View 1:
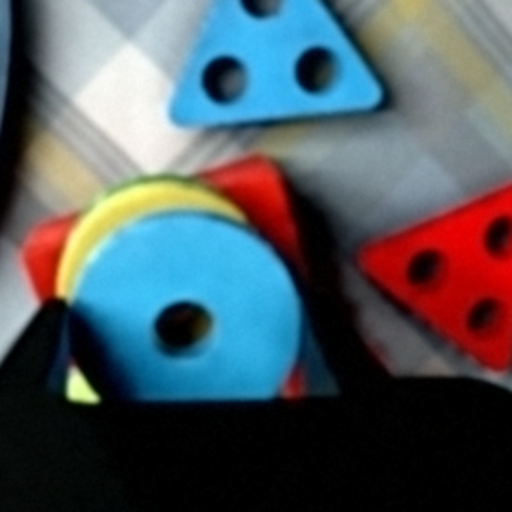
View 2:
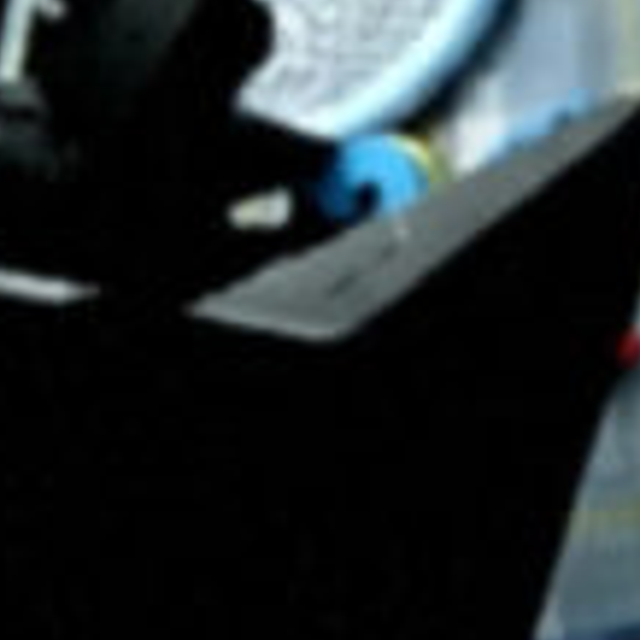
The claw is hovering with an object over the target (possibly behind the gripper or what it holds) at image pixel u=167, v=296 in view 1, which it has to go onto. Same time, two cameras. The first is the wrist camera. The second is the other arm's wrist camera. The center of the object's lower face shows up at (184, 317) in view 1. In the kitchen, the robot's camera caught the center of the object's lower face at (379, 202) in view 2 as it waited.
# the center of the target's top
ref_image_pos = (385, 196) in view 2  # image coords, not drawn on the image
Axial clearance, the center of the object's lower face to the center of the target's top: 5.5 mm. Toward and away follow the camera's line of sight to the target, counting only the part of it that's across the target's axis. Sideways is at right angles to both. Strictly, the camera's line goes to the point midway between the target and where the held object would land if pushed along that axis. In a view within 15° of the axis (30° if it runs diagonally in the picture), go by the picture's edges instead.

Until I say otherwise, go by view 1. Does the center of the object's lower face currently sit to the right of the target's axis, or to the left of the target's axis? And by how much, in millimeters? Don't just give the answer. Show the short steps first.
Leading end at (184, 317), target at (167, 296)
Gap along the axis ≈ 5.5 mm
Pushed straight on, it lands at (183, 308)
Its miss has a component of 14.2 px to the right
Scale that way ≈ 4.99 px/mm
Offset = 14.2 / 4.99 = 2.8 mm
So: Right, 2.8 mm
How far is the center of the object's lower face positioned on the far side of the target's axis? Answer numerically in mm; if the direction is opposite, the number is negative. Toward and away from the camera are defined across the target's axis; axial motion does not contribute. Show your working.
View 1: leading end at (184, 317), target at (167, 296)
View 2: leading end at (379, 202), target at (385, 196)
Let g be the gap along the axis, d the offset away from view 1's camera, and s the offset to the right in view 1
s ≈ 2.8 mm
In view 1 it looks 4.3 mm out along the axis: 0.3 g + 0.95 d - 0.03 s = 4.3
In view 2 it looks 1.1 mm out along the axis: 0.57 g + 0.1 d - 0.82 s = 1.1
Solving: g = 5.5 mm, d = 2.9 mm
So: 2.9
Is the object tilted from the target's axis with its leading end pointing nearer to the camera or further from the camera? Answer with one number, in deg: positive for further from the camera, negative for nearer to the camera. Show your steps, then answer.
Leading end at (184, 317)
10 mm back along its center line: (185, 335)
If it were straight, that would be at (186, 334)
The difference has a component of 1.3 px further from the camera
At about 5.11 px/mm, that's 1.3 / 5.11 = 0.3 mm
Its rear end leans asin(0.3 / 10) = 2° that way, so its leading end points nearer to the camera
So: -2
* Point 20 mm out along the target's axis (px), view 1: (169, 329)
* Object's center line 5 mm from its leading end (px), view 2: (371, 199)
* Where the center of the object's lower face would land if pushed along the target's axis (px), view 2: (386, 206)
